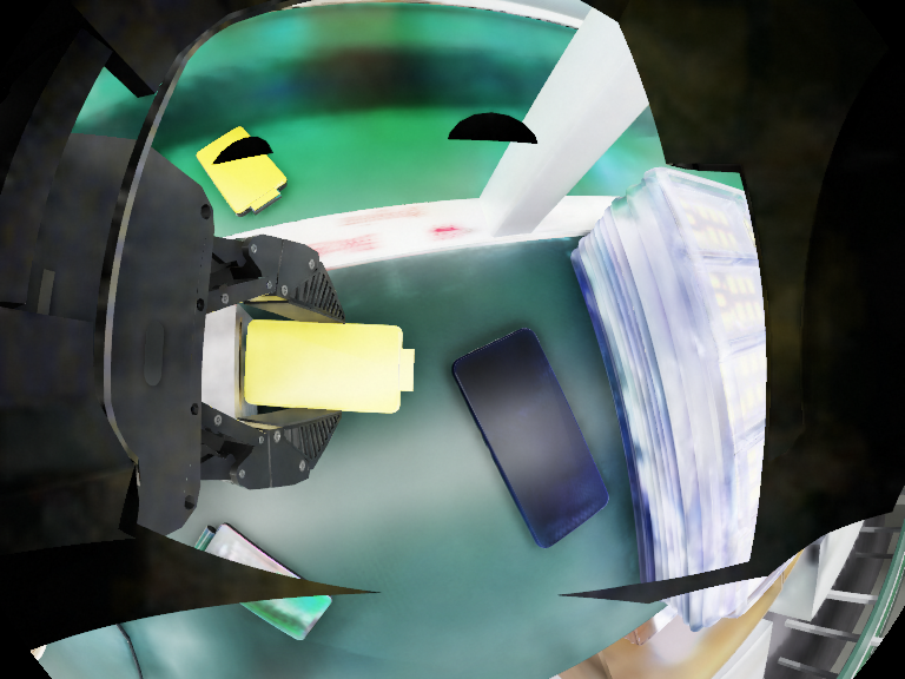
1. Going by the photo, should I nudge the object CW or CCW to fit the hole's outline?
Nudge it 9° CW.

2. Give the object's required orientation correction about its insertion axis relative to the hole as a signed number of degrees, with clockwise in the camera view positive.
9°

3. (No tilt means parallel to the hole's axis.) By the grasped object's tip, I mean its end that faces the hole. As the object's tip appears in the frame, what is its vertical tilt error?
Tip tilted up

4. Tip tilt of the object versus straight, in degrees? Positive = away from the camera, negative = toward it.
+6°
